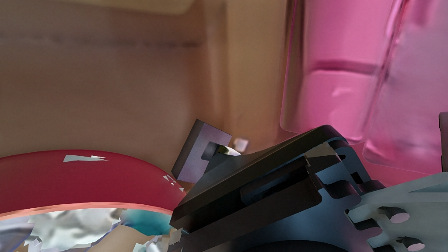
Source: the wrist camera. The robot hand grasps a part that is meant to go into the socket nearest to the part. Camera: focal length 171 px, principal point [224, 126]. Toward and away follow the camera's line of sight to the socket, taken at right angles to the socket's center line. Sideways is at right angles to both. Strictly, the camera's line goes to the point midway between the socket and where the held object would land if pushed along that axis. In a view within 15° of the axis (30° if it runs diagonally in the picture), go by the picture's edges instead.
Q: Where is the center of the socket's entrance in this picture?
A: [211, 152]
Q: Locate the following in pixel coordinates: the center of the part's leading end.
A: [222, 155]
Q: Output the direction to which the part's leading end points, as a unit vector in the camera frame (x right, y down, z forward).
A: [-0.57, -0.27, 0.78]
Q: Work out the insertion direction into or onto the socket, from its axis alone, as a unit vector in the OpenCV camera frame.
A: [-0.53, -0.23, 0.82]
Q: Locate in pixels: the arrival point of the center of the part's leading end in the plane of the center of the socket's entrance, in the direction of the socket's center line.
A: [213, 149]
